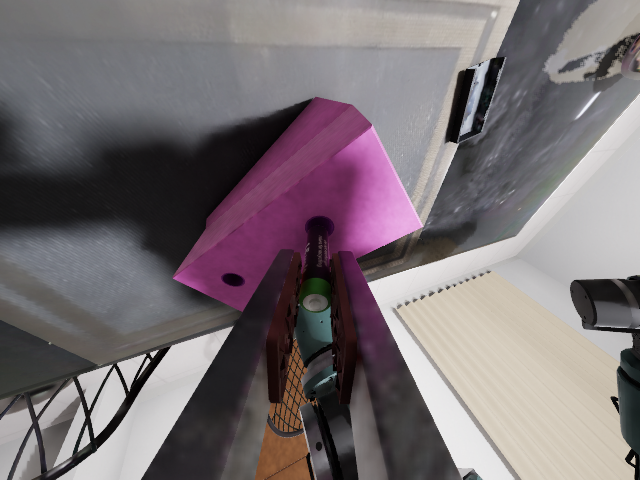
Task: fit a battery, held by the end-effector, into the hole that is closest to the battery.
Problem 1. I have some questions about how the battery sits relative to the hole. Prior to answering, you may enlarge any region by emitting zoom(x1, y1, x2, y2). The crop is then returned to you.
zoom(260, 200, 380, 320)
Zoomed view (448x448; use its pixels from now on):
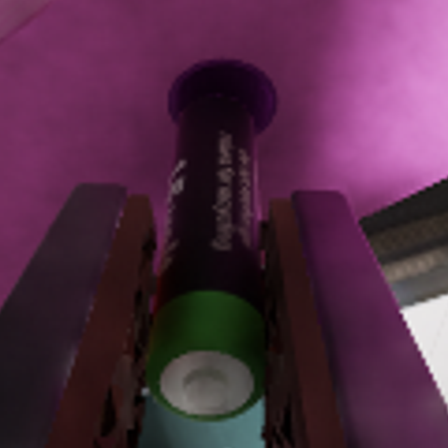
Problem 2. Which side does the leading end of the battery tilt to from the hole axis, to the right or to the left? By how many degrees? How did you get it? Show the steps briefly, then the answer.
Leading end at (215, 127)
30 mm back along its center line: (210, 277)
If it were straight, that would be at (217, 315)
The difference has a component of 5.6 px to the left
At about 10.01 px/mm, that's 5.6 / 10.01 = 0.6 mm
Its rear end leans asin(0.6 / 30) = 1° that way, so its leading end points to the right
=> Right, 1 deg
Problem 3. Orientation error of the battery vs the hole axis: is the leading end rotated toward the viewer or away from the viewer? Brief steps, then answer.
If it were straight, the battery would be seen about 40° from end-on
It's seen about 29° from end-on
Its rear end leans 40 - 29 = 11° toward the viewer, so its leading end points away from the viewer
=> Away
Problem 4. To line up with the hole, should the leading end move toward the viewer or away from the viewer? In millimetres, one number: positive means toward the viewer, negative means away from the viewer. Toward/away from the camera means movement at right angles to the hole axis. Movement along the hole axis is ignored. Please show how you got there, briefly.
Leading end at (215, 127), hole at (222, 104)
Gap along the axis ≈ 2.9 mm
Pushed straight in, it lands at (215, 113)
Its miss has a component of 9.2 px away from the viewer
Scale that way ≈ 5.79 px/mm
Offset = 9.2 / 5.79 = 1.6 mm
=> 1.6
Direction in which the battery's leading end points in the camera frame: [0.01, -0.51, 0.86]
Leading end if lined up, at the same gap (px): (223, 117)
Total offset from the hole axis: 1.9 mm
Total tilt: 11 deg
